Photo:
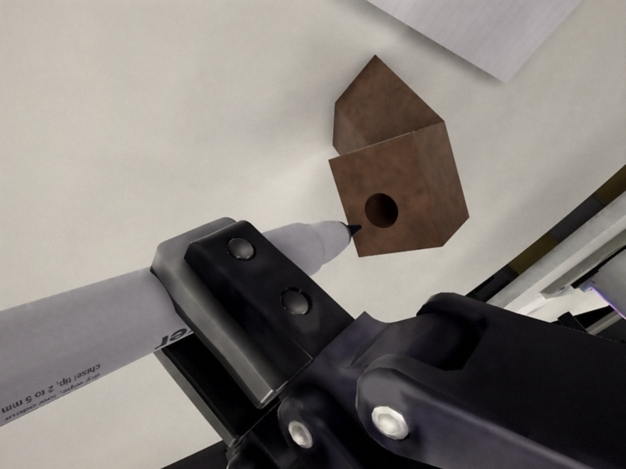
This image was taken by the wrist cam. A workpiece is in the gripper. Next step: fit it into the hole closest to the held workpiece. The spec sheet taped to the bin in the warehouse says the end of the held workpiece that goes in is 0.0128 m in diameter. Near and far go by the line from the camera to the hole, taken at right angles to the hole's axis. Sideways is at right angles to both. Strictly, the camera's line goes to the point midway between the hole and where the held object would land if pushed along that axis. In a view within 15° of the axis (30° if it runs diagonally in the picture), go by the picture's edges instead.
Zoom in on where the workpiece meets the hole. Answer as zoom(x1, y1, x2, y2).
zoom(250, 150, 430, 330)
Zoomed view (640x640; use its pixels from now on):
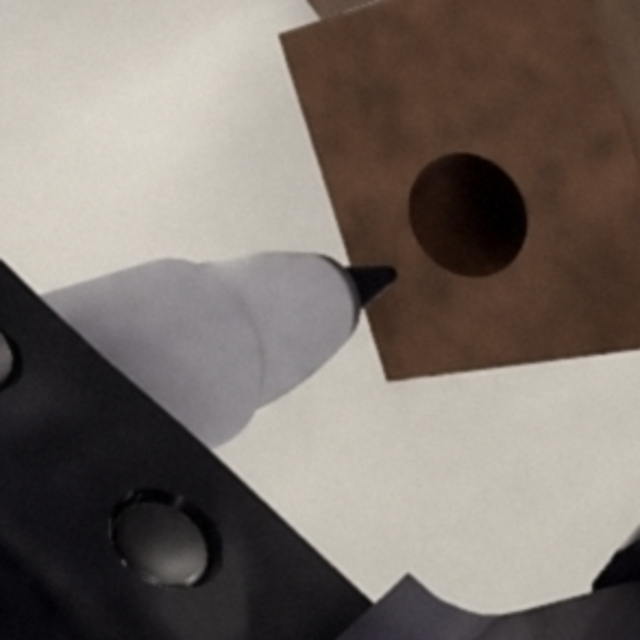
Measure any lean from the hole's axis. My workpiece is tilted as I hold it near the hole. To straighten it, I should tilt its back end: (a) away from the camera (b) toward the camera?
b
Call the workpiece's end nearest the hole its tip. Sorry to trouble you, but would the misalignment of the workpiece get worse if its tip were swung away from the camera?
No
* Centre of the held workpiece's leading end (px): (379,277)
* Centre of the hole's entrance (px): (466,216)
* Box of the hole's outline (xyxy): [408, 152, 527, 277]
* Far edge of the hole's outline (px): (420,245)
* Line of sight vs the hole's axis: 30°
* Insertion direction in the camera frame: [0.56, -0.32, 0.76]
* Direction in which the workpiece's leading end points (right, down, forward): [0.66, -0.24, 0.72]
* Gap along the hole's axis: 20.3 mm
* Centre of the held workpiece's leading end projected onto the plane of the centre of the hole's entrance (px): (470,219)
